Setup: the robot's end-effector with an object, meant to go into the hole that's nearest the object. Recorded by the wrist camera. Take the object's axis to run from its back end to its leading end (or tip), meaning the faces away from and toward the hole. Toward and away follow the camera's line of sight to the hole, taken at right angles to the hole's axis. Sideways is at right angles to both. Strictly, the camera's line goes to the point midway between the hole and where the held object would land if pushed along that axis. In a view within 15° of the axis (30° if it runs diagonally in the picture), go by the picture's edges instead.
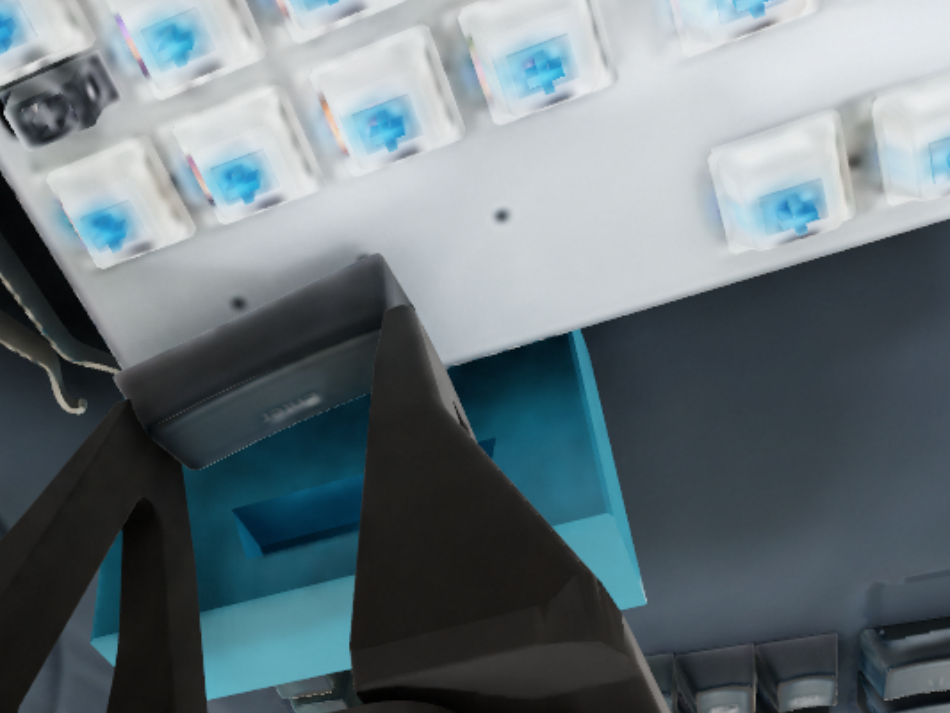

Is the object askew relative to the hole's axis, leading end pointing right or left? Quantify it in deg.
right, 5°
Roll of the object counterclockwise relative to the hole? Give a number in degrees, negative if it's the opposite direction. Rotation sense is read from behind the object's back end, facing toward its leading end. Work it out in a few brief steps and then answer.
Across its leading end, its midline runs from (177, 458) to (431, 348)
Matched to the hole, that would run from (176, 444) to (434, 363)
So it's rolled about 7° counterclockwise
Final answer: 7
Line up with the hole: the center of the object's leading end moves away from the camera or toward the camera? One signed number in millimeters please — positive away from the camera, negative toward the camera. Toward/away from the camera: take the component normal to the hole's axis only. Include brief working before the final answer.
Leading end at (300, 405), hole at (360, 501)
Gap along the axis ≈ 18.0 mm
Pushed straight in, it lands at (345, 478)
Its miss has a component of 27.7 px away from the camera
Scale that way ≈ 4.72 px/mm
Offset = 27.7 / 4.72 = 5.9 mm
Final answer: -5.9
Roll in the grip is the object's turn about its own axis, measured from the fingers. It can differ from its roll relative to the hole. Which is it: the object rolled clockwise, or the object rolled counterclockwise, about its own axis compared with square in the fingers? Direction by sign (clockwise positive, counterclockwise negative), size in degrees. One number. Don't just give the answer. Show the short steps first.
Across its leading end, its midline runs from (177, 458) to (431, 348)
Square in the fingers, that would run from (176, 445) to (434, 361)
So it's rolled about 7° counterclockwise
Final answer: -7
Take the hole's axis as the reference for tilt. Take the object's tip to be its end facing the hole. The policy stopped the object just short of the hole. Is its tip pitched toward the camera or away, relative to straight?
Its tip is pitched away from the camera.
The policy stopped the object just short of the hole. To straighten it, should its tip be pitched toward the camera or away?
Its tip should be pitched toward the camera.
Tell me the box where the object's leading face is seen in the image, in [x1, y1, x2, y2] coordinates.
[174, 331, 425, 474]
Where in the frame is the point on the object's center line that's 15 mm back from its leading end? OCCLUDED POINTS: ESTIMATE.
(256, 353)
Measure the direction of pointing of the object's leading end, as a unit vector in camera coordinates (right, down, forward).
[0.44, 0.45, 0.78]
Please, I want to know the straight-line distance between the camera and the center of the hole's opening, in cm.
18.8 cm
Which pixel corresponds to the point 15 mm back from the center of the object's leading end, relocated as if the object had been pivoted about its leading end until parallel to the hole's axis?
(257, 336)
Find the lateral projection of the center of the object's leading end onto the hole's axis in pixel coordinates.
(315, 428)
